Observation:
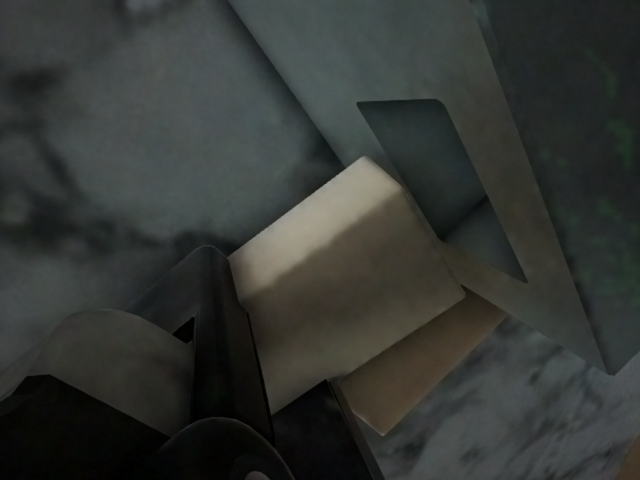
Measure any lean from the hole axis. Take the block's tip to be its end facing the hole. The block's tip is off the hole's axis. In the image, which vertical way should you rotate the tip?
Up

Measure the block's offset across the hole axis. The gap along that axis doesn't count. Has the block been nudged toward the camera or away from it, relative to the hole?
Away from it

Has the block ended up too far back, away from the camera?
Yes

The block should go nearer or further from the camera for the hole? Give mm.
Nearer, 8.7 mm.

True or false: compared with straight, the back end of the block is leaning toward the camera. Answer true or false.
false

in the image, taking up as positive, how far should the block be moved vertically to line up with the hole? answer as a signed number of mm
+1.4 mm
